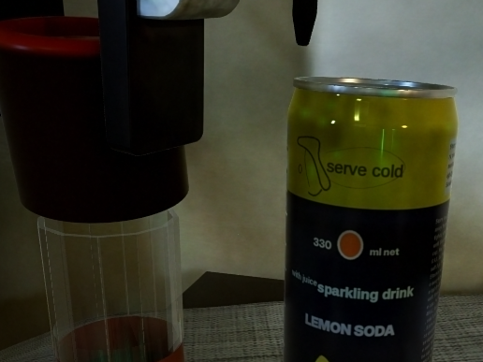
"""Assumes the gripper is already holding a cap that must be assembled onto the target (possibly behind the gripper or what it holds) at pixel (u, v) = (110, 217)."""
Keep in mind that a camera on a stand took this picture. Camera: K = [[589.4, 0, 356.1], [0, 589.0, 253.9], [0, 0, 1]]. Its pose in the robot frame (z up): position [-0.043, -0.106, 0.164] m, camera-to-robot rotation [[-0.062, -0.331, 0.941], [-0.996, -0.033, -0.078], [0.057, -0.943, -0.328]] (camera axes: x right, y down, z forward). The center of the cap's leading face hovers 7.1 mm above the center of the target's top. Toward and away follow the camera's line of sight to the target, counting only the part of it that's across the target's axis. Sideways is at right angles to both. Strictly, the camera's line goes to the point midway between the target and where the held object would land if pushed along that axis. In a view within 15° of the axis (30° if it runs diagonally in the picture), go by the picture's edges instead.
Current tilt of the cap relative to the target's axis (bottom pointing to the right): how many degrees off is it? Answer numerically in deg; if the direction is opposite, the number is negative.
2

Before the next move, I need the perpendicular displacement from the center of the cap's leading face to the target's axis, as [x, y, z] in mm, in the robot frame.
[0.3, 0.1, 0.0]

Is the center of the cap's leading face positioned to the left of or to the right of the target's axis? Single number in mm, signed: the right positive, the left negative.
0.0

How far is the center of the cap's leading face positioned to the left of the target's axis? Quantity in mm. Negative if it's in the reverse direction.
0.0

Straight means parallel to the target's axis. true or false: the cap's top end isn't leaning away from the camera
true
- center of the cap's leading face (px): (108, 190)
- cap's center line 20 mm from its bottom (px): (98, 110)
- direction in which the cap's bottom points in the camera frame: [-0.09, 0.88, 0.47]
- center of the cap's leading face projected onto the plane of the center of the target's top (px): (110, 217)
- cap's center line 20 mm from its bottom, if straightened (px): (101, 107)
